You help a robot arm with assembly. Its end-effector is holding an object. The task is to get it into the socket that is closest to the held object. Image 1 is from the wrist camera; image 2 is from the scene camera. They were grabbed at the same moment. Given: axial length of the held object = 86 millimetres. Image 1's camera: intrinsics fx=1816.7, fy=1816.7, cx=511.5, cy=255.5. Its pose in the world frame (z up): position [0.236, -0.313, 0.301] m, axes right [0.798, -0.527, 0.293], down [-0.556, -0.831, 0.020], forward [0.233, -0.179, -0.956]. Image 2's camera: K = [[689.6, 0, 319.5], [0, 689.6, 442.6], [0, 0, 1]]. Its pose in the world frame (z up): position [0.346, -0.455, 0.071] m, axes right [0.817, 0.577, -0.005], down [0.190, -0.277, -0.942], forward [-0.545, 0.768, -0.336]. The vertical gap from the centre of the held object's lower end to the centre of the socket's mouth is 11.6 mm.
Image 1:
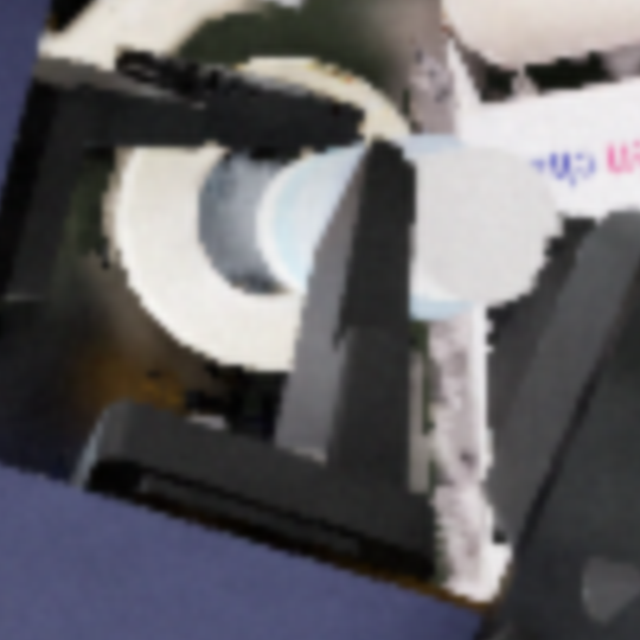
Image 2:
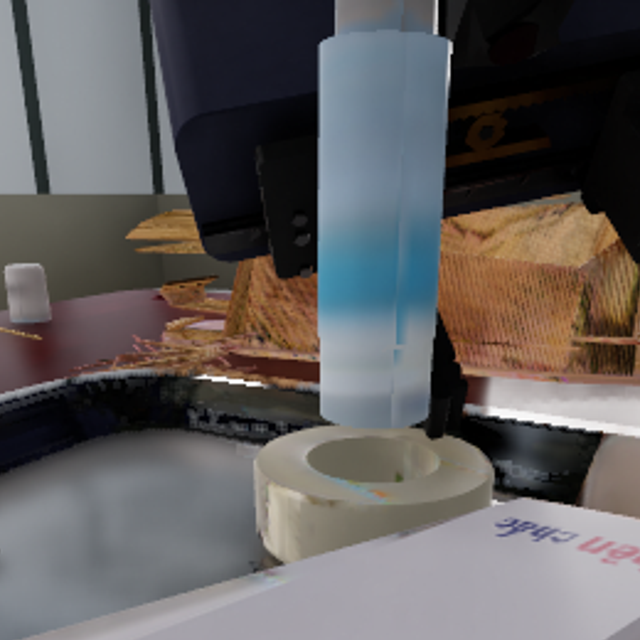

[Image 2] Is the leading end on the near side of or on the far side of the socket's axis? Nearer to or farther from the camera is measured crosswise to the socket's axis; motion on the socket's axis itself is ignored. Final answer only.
near side

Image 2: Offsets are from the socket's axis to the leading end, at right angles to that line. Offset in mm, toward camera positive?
5 mm

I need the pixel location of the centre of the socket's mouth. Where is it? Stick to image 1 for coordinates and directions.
(282, 213)

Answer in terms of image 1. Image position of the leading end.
(326, 227)

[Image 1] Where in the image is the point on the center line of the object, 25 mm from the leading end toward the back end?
(361, 226)

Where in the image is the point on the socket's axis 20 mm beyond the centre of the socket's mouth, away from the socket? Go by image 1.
(306, 212)

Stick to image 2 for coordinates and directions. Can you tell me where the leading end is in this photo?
(374, 412)

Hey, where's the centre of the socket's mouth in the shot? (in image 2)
(372, 458)

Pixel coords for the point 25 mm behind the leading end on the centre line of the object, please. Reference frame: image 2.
(378, 281)

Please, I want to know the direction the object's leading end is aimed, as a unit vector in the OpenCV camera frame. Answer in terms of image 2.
[0.00, 0.94, 0.33]

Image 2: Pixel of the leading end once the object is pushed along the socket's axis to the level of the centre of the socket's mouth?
(372, 467)

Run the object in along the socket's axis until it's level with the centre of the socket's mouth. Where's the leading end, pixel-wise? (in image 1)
(311, 226)

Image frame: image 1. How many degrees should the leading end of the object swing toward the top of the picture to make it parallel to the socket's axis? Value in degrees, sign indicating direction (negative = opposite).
0
